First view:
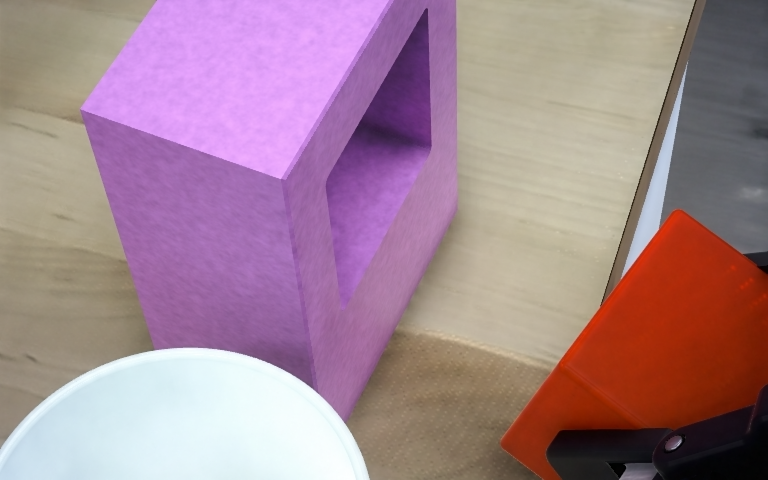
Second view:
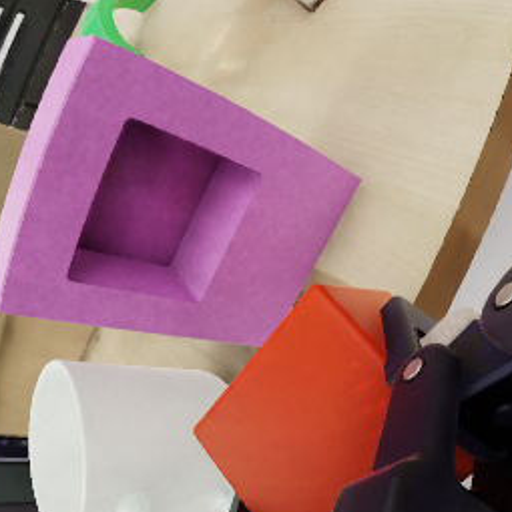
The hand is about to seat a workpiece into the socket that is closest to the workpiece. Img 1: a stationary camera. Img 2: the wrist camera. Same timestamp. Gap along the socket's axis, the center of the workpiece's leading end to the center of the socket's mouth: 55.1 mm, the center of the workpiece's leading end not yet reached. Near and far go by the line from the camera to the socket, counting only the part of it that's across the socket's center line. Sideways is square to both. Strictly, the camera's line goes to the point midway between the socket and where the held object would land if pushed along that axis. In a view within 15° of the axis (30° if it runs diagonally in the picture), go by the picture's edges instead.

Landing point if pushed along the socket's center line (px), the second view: [208, 264]
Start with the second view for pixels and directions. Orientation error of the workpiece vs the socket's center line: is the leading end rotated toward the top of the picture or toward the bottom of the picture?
Up
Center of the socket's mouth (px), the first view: [383, 163]
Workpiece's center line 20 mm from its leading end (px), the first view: [652, 379]
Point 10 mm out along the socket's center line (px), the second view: [178, 234]
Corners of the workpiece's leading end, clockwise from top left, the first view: [675, 202], [605, 300], [495, 446], [555, 361]
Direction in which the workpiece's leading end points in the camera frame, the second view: [-0.60, -0.70, 0.39]
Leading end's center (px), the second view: [297, 353]
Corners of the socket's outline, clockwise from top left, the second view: [127, 115], [263, 174], [199, 304], [63, 280]
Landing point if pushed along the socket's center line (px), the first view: [369, 252]
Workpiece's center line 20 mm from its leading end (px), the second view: [343, 407]
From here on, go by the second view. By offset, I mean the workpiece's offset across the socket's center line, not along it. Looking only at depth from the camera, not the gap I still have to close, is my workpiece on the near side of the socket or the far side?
It's on the far side.
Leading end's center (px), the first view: [582, 328]
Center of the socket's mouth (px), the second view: [167, 222]
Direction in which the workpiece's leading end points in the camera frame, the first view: [-0.80, -0.59, 0.14]
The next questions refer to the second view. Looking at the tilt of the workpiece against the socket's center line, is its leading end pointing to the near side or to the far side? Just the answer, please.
Near side
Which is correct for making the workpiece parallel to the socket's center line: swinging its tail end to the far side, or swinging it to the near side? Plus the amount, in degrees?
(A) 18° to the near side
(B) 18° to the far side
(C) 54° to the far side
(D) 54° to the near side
A
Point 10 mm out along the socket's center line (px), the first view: [422, 176]
